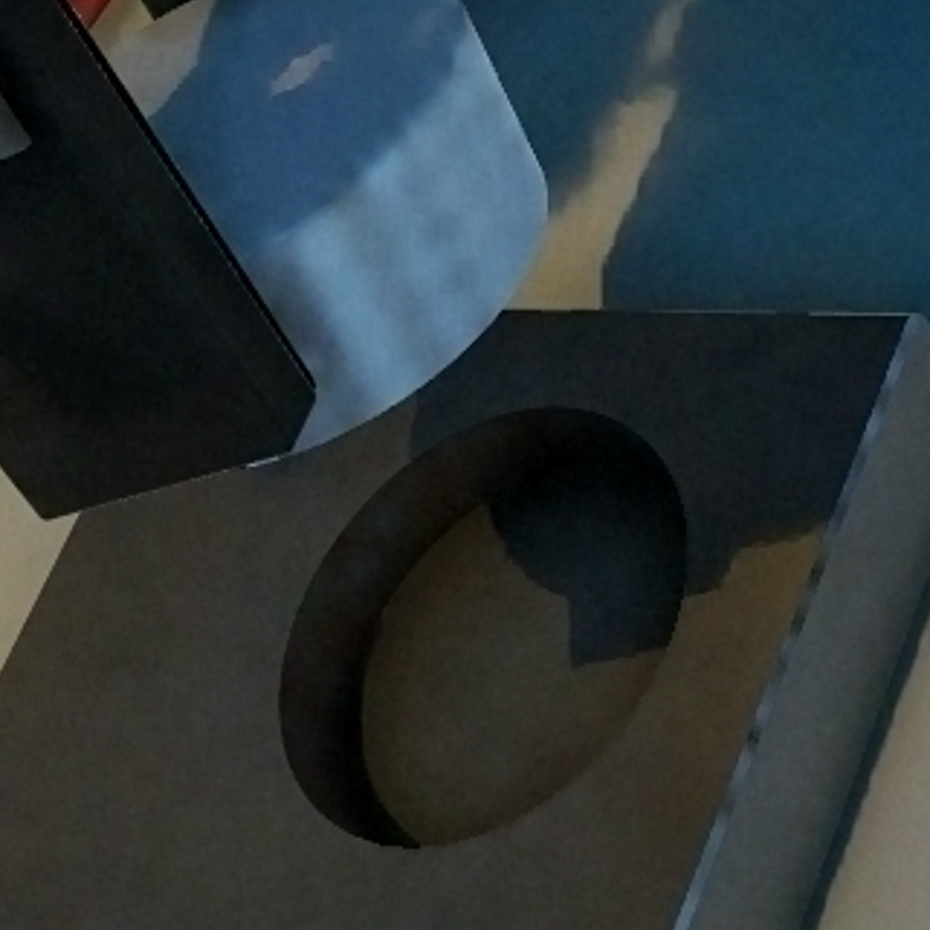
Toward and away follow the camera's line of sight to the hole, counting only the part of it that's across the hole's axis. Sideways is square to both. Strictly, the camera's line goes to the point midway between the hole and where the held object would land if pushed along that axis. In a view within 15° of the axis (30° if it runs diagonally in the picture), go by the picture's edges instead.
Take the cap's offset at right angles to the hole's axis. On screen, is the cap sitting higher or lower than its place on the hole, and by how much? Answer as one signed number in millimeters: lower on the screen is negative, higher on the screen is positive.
+11.2 mm
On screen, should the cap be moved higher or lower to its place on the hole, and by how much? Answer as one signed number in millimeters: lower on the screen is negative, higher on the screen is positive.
-11.2 mm
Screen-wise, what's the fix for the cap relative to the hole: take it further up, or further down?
Take it further down on the screen.
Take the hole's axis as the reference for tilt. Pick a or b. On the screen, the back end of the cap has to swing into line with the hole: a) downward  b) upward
a
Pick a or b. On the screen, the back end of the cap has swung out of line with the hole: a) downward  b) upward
b
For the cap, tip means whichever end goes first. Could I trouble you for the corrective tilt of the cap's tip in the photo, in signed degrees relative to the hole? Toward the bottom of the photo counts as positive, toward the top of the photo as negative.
-15°
